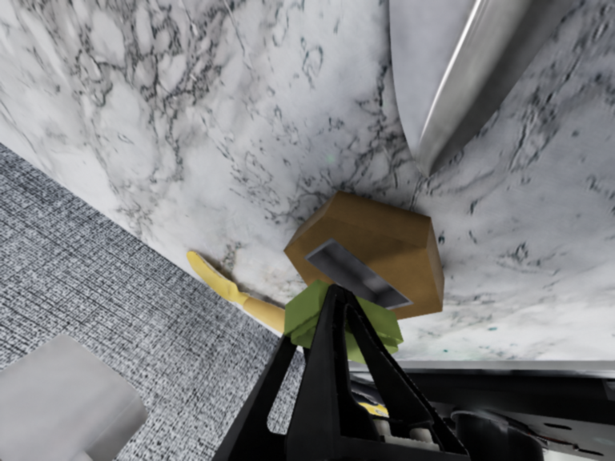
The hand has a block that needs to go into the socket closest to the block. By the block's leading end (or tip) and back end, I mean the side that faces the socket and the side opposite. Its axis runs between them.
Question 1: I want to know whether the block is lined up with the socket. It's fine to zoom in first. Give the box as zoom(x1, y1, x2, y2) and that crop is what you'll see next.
zoom(280, 240, 460, 420)
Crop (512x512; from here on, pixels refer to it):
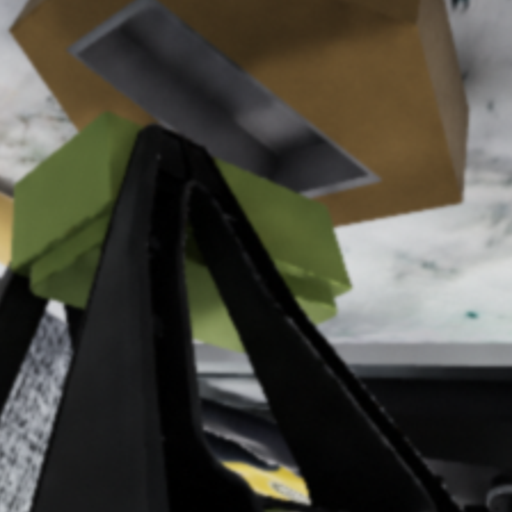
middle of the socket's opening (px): (216, 111)
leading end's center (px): (175, 194)
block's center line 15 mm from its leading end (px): (184, 262)
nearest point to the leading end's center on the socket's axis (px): (185, 196)
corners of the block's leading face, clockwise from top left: (13, 183), (105, 109), (327, 205), (227, 259)
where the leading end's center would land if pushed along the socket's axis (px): (206, 110)
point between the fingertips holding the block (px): (115, 182)
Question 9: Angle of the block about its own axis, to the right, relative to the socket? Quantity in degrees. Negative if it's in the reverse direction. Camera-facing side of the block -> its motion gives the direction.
4
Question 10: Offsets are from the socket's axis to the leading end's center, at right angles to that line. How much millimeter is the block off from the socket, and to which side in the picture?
2.2 mm to the left
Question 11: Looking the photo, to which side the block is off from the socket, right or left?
Left
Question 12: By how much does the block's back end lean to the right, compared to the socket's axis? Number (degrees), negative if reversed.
25
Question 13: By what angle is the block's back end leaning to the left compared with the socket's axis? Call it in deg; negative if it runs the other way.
-25
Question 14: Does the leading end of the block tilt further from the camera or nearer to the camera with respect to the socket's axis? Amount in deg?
6° further
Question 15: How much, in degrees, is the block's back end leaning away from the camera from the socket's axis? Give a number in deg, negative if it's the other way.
-6
